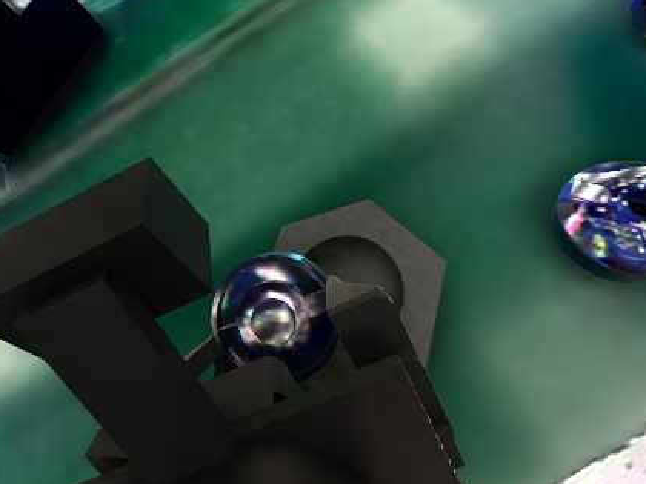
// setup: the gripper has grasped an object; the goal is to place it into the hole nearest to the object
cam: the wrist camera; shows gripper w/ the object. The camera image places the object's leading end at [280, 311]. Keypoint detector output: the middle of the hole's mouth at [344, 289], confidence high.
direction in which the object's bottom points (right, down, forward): [0.15, 0.01, 0.99]
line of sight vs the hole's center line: 15 degrees
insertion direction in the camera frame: [0.30, 0.39, 0.87]
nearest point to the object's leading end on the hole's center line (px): [335, 279]
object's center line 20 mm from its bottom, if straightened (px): [267, 304]
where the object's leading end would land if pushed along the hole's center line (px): [294, 317]
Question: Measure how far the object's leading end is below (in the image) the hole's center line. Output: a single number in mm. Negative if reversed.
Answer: 15
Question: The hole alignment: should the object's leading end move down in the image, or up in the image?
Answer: up
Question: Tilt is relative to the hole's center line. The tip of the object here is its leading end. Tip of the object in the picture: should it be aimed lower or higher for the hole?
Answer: lower
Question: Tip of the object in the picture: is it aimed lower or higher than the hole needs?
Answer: higher
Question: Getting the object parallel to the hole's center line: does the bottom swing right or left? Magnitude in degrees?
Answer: right, 7 degrees
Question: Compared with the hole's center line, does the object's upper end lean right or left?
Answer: right
